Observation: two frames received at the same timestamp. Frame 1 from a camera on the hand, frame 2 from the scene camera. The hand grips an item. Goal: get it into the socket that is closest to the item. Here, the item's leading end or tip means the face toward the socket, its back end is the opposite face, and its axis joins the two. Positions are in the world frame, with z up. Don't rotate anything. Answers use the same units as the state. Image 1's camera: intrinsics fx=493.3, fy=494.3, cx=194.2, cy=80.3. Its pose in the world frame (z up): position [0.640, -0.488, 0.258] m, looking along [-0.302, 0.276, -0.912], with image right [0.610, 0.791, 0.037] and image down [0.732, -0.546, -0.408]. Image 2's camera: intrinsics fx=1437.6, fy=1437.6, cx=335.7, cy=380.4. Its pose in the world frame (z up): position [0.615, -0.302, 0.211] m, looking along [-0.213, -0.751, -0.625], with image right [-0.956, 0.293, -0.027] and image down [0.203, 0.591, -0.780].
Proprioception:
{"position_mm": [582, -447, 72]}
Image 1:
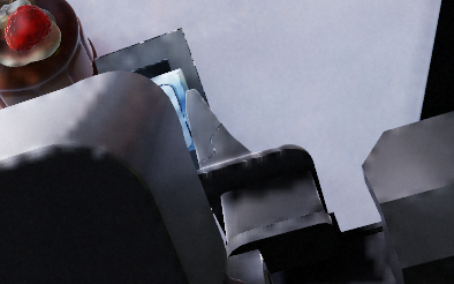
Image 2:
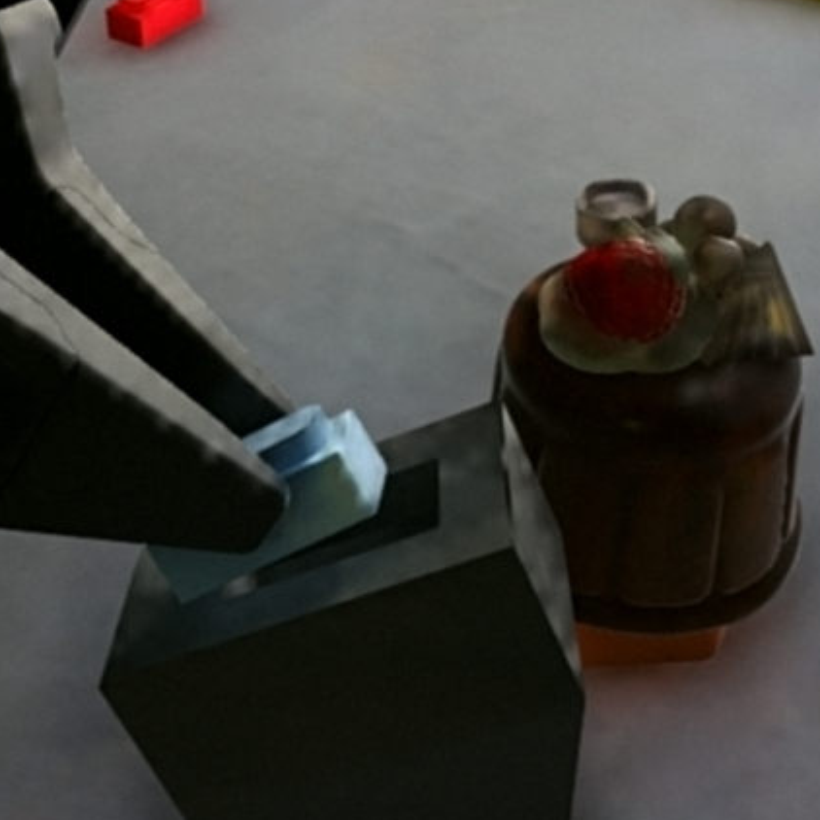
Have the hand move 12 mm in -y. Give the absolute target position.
[582, -459, 72]
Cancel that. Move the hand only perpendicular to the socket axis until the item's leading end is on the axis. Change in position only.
[-6, -4, 1]
